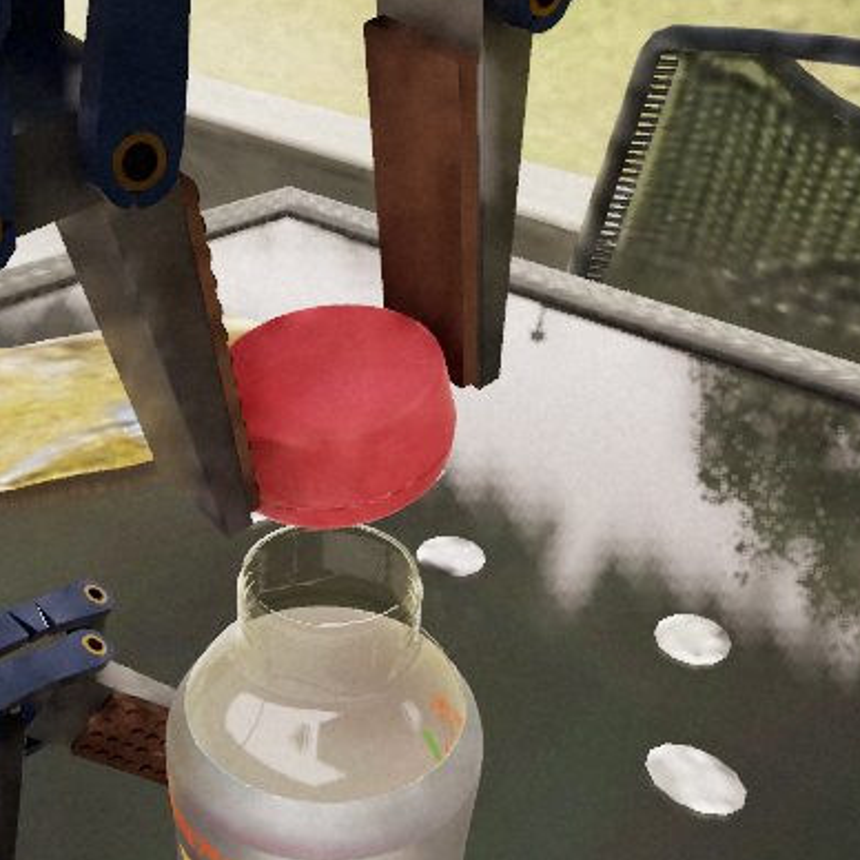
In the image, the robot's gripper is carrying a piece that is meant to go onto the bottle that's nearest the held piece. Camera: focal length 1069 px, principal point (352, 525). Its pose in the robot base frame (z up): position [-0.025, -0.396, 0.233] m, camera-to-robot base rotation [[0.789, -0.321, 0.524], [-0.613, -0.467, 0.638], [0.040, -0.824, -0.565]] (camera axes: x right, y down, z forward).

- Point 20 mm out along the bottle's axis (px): (334, 468)
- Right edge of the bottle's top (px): (419, 573)
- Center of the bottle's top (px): (330, 569)
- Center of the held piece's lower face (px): (338, 454)
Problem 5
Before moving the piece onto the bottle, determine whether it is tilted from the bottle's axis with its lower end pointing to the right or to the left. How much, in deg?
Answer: 9° right
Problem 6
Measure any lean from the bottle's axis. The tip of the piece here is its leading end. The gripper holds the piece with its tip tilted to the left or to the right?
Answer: The tip is tilted to the right.
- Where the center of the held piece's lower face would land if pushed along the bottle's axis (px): (335, 544)
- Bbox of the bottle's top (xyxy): [242, 520, 418, 626]
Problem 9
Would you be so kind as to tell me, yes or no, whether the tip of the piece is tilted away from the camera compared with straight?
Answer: Yes
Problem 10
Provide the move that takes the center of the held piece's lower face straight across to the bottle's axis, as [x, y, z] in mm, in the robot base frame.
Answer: [-5.2, -5.5, 0.0]
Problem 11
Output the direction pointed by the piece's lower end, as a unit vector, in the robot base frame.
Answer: [0.23, 0.02, -0.97]
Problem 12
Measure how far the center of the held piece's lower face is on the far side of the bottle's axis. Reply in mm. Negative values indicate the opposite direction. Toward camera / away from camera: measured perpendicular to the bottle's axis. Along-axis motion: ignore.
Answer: 7.5
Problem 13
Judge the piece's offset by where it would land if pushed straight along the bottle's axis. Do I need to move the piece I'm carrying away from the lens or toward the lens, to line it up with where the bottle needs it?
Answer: I need to move it toward the lens.
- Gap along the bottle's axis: 18.1 mm
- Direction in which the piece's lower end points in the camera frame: [0.12, 0.72, 0.68]
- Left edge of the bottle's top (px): (241, 566)
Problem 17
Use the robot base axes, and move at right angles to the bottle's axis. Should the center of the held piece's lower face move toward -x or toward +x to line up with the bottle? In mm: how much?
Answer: 5.2 mm -x
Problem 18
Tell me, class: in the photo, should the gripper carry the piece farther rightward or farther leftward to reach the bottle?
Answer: It should carry it farther leftward.
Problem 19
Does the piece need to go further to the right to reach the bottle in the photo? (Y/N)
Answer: N
